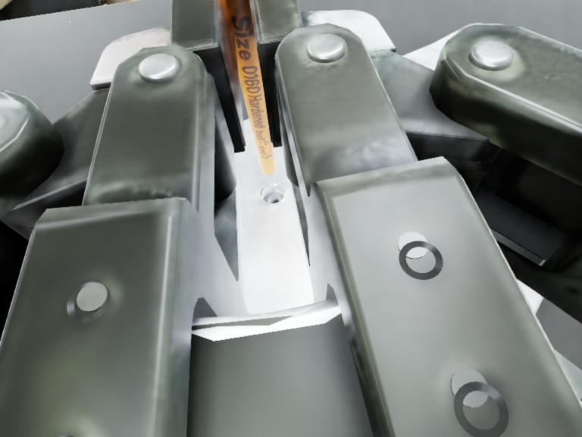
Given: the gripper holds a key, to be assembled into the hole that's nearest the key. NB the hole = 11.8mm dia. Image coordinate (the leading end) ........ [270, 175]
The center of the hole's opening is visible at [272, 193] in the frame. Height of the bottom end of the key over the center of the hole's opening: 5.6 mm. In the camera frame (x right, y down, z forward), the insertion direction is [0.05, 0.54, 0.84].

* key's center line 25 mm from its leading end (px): [266, 157]
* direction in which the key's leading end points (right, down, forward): [0.00, 0.21, 0.98]
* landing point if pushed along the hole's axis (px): [271, 182]
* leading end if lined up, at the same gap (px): [271, 186]
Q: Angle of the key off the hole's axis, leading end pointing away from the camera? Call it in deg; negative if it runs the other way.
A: 21
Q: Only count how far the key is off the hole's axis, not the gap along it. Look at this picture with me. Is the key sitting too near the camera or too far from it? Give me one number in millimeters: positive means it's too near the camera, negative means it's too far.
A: -7 mm
